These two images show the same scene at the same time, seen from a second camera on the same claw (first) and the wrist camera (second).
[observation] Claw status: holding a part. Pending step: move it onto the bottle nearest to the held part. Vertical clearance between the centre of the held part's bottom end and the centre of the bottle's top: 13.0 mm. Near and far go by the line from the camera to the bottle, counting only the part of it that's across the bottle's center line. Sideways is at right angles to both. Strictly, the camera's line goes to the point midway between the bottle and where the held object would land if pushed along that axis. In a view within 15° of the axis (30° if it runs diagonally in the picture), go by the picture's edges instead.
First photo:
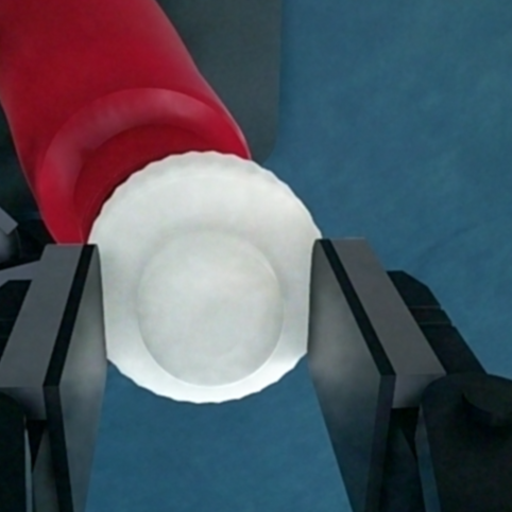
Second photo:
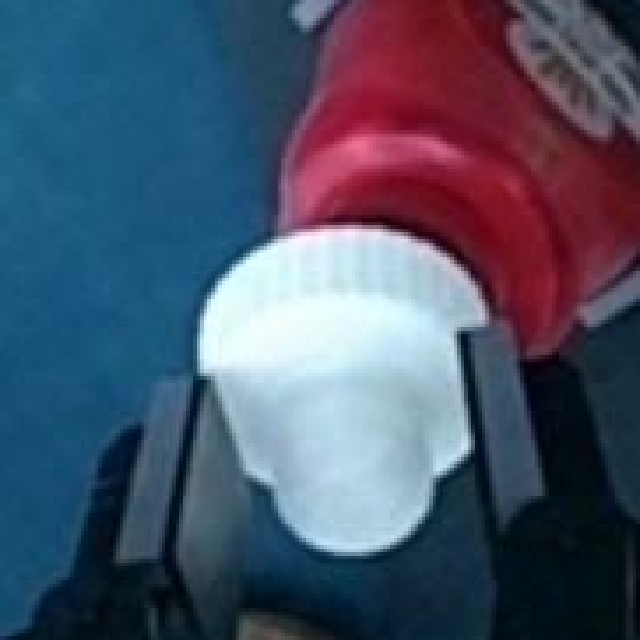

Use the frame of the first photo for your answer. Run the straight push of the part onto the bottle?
Not yet. Tilt the part's tail end 4° right and 24° to the far side, pivoting on its leading end. Move the part 3.1 mm left. Then push it straight on.
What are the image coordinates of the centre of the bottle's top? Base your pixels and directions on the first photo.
[166, 228]
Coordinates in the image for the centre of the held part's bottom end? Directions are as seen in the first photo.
[203, 268]
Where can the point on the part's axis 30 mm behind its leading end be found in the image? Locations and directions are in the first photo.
[212, 324]
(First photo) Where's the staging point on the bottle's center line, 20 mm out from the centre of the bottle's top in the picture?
[194, 293]
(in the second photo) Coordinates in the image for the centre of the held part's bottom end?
[345, 338]
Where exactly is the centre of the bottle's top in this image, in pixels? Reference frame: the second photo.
[391, 301]
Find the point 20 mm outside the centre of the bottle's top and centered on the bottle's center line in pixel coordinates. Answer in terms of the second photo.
[356, 360]
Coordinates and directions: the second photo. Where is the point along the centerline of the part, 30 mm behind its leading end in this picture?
[354, 509]
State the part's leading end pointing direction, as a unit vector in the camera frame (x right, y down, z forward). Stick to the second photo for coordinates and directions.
[-0.06, -0.68, 0.73]
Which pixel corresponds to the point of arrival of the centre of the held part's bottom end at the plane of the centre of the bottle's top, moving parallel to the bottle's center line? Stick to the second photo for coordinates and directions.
[368, 300]
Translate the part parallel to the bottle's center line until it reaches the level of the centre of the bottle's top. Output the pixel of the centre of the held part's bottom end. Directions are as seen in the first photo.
[184, 228]
